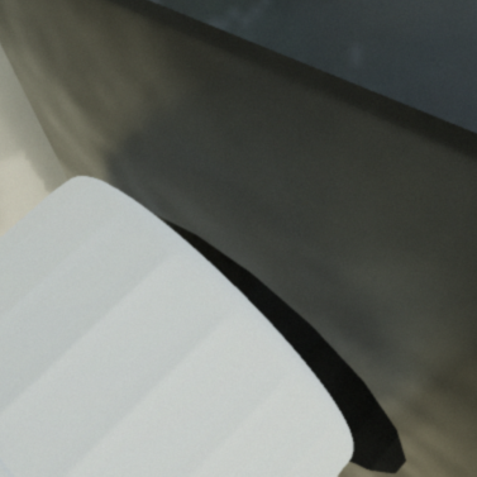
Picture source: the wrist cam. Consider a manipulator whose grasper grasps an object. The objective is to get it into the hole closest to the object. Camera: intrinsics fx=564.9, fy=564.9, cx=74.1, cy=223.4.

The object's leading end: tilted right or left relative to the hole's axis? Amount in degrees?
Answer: right, 2°
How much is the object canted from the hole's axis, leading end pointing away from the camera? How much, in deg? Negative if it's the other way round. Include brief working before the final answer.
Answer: Leading end at (201, 305)
30 mm back along its center line: (63, 439)
If it were straight, that would be at (64, 444)
The difference has a component of 1.5 px away from the camera
At about 0.58 px/mm, that's 1.5 / 0.58 = 2.6 mm
Its back end leans asin(2.6 / 30) = 5° that way, so its leading end points towards the camera
=> -5
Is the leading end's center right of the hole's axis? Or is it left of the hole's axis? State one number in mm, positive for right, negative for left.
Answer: -7.8
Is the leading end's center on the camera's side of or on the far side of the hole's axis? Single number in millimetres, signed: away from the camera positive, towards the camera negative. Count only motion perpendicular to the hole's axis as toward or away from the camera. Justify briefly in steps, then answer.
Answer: Leading end at (201, 305), hole at (237, 337)
Gap along the axis ≈ 3.1 mm
Pushed straight in, it lands at (214, 291)
Its miss has a component of 18.6 px towards the camera
Scale that way ≈ 1.57 px/mm
Offset = 18.6 / 1.57 = 11.8 mm
=> -11.8
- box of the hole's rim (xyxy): [116, 211, 404, 473]
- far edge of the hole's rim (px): (210, 358)
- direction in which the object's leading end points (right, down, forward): [0.73, -0.67, 0.10]
